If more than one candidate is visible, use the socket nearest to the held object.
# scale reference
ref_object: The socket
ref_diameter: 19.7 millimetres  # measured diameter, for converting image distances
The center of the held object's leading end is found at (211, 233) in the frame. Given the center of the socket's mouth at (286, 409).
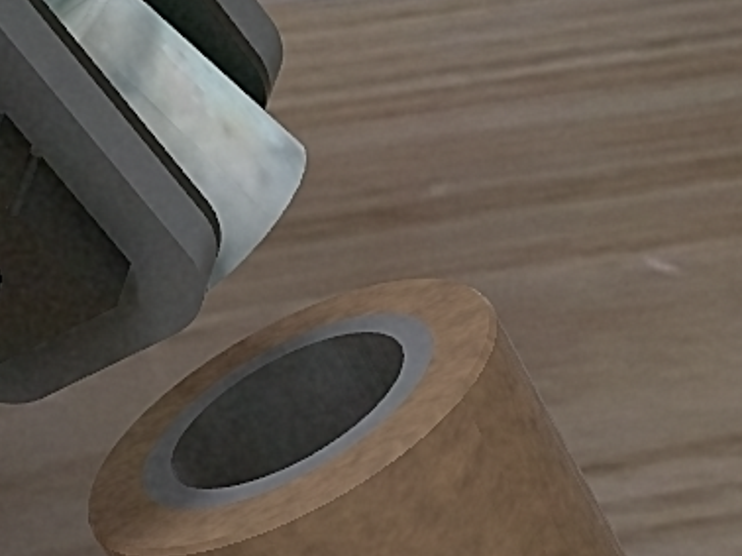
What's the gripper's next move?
Swing the held object's tail end 14.5° to the right, pivoting on its leading end. Move the held object 2 mm to the left. Then push it straight in.
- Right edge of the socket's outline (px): (400, 344)
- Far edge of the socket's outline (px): (262, 366)
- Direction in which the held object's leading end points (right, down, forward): [0.67, 0.67, 0.33]
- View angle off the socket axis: 67.3°
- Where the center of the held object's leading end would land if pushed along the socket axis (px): (306, 399)
